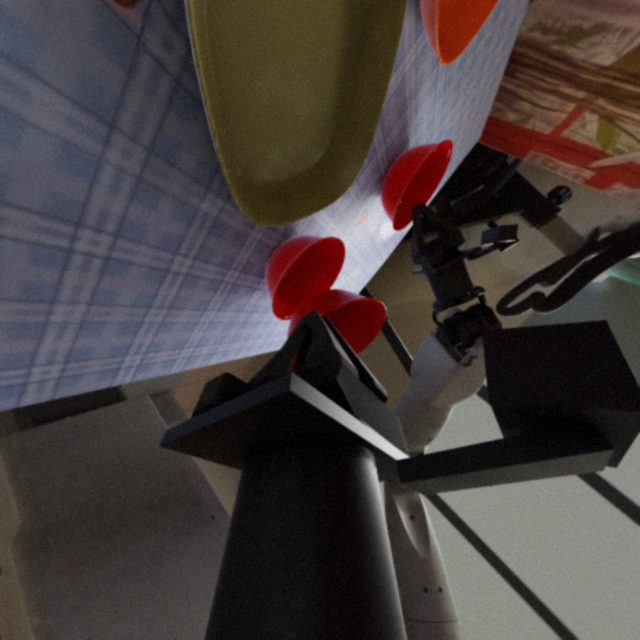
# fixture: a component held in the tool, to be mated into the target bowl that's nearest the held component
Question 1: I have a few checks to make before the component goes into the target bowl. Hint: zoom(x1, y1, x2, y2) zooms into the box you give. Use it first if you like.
zoom(130, 200, 340, 410)
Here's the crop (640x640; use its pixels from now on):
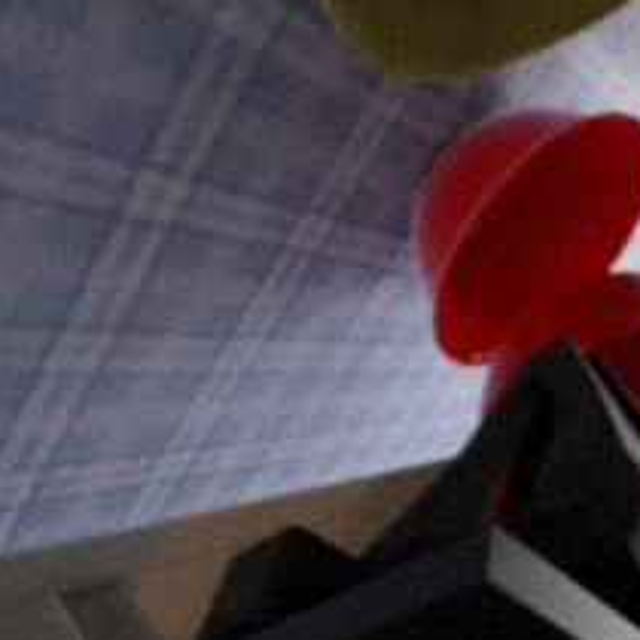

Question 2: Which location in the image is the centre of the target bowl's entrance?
[554, 252]

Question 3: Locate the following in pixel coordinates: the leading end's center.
[568, 335]

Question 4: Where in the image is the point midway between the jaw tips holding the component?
[560, 354]

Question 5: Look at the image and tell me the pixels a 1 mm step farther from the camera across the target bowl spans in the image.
1.2

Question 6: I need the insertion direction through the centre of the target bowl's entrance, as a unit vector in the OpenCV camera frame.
[-0.70, -0.64, 0.31]

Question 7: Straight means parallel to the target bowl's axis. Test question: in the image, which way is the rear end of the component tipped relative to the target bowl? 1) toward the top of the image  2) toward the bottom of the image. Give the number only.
2

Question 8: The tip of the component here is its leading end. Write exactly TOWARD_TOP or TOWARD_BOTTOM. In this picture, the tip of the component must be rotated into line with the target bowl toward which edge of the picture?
TOWARD_BOTTOM

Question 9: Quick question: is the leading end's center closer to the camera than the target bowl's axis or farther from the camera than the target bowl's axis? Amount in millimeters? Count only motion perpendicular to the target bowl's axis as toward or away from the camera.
Can't tell exactly from this view: probably between 11.0 mm closer and 0.0 mm. A closer look or another angle would help.

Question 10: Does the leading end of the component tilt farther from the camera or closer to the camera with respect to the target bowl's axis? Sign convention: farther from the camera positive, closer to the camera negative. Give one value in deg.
+17

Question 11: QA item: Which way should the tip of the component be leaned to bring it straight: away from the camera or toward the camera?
The tip should be leaned 17° toward the camera.
